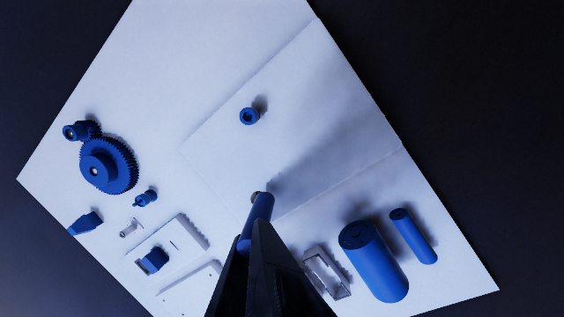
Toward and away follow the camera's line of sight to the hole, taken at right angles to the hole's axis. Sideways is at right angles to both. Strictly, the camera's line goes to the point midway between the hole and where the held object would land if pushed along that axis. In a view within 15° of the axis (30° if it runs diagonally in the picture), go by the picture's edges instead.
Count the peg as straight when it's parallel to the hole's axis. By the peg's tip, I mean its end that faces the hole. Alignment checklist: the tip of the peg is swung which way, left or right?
left
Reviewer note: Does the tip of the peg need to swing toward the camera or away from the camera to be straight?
The tip needs to swing 4° away from the camera.
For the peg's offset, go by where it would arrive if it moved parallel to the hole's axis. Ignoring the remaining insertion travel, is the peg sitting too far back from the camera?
No.
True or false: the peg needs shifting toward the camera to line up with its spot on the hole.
False
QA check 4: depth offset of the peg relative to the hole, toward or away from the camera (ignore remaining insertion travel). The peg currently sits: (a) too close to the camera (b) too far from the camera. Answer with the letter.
a
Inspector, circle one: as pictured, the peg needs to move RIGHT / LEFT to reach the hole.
Left
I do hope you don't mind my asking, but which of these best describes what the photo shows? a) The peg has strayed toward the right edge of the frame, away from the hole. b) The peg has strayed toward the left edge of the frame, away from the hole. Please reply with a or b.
a
